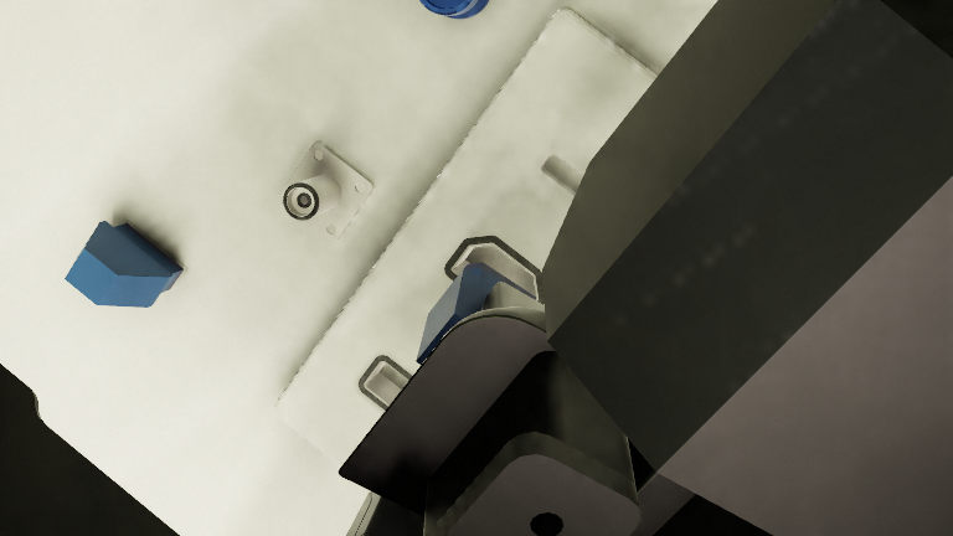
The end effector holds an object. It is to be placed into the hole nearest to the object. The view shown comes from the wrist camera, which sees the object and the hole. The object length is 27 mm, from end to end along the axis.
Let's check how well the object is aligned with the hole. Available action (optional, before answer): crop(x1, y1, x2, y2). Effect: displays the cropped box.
crop(390, 150, 620, 380)
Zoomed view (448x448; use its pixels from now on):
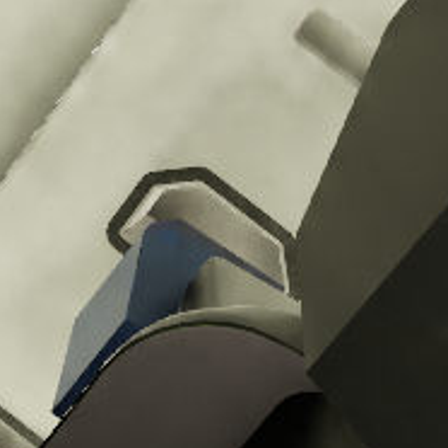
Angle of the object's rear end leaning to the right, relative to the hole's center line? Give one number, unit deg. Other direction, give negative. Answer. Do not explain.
6
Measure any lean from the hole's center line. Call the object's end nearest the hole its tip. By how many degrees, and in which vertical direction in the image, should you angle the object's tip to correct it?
16° down
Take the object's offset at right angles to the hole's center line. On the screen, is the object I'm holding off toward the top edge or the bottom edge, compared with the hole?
top
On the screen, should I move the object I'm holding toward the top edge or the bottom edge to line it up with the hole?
bottom
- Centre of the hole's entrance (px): (212, 250)
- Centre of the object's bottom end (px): (210, 281)
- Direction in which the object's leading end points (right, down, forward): [0.10, -0.46, 0.88]
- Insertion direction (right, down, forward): [0.21, -0.20, 0.96]
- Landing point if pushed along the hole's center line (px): (260, 220)
